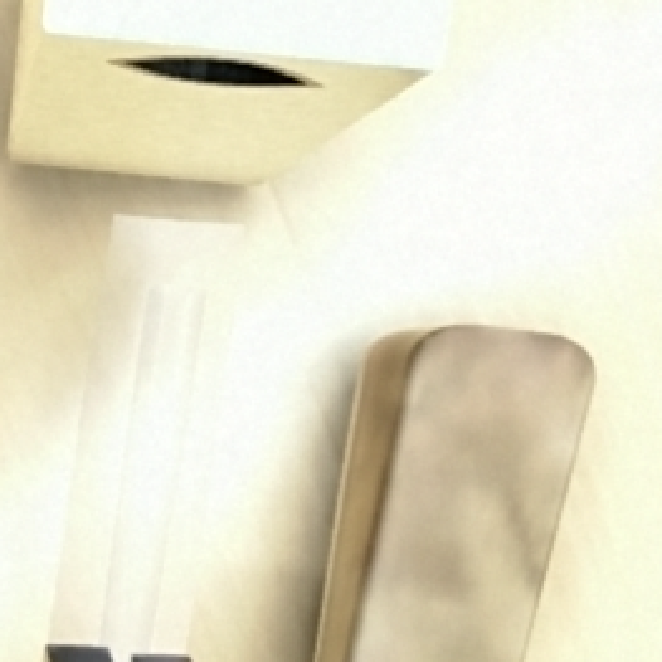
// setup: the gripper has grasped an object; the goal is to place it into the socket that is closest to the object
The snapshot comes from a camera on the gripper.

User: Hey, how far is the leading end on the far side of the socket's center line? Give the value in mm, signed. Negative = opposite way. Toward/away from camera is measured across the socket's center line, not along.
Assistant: +5.5
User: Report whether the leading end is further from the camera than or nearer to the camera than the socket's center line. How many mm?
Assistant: 5.5 mm further
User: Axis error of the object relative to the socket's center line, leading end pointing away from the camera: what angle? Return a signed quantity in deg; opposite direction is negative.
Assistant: -14
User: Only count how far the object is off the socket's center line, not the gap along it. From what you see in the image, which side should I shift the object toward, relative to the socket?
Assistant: The right
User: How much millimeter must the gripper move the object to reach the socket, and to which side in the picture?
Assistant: 1.9 mm to the right
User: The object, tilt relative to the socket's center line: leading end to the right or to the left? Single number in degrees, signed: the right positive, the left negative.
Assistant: +1
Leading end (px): [179, 218]
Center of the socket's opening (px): [216, 72]
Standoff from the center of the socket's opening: 13.1 mm
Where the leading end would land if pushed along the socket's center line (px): [196, 83]
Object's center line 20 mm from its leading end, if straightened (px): [155, 417]
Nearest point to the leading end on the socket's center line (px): [199, 213]
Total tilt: 14 degrees
